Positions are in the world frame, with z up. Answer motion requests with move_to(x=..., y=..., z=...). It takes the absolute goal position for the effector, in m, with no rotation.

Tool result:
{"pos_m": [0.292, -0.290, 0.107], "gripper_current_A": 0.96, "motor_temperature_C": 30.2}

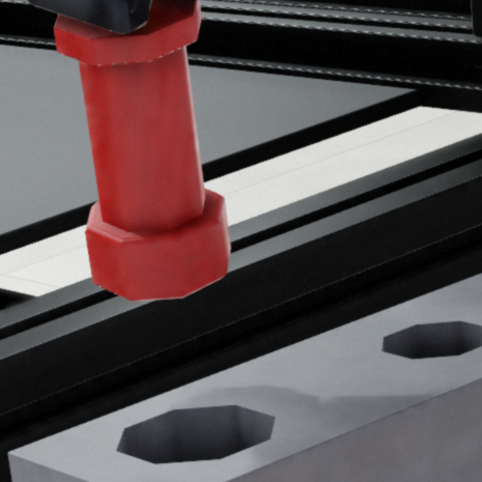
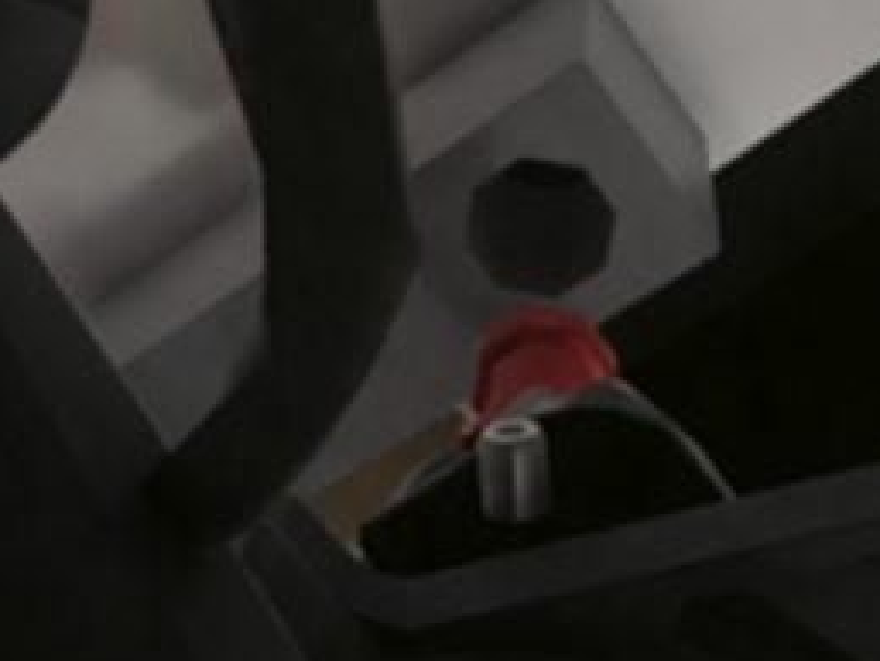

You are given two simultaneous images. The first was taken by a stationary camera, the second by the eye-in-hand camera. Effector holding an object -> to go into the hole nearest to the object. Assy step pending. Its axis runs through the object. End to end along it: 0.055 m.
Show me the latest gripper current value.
0.96 A
